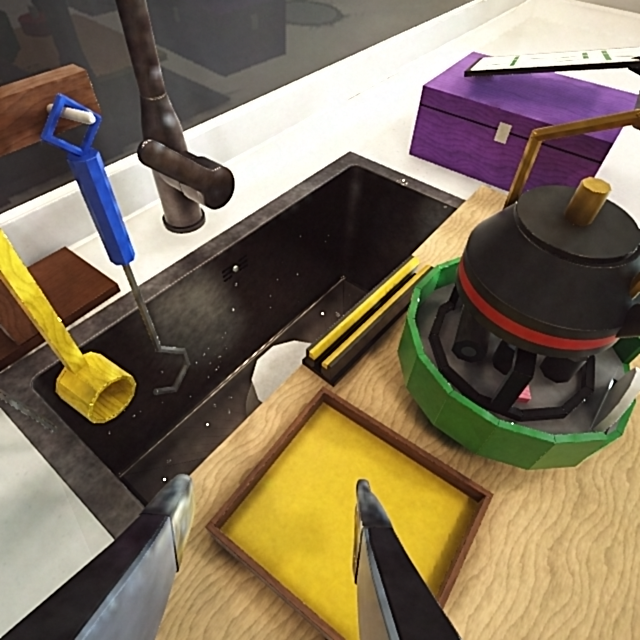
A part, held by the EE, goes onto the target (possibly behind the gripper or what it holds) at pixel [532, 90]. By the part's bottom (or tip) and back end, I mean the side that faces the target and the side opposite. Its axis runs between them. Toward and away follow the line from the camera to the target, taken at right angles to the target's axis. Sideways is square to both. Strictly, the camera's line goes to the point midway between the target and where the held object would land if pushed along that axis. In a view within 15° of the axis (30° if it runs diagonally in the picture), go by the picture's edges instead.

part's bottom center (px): [557, 64]
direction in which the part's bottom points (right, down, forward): [0.10, 0.81, 0.58]
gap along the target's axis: 34.4 mm
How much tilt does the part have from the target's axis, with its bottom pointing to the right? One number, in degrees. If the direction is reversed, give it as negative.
13
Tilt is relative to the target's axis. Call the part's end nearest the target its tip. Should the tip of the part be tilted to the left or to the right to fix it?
The tip should be tilted to the left.
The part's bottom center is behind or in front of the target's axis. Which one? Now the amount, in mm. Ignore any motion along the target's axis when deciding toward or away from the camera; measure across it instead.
Unclear from this view: probably between 13.0 mm in front and 1.0 mm behind. A closer look or another angle would help.
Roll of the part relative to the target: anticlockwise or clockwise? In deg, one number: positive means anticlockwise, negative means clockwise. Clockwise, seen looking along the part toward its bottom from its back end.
12
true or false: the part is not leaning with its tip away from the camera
true
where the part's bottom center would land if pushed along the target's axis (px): [544, 95]
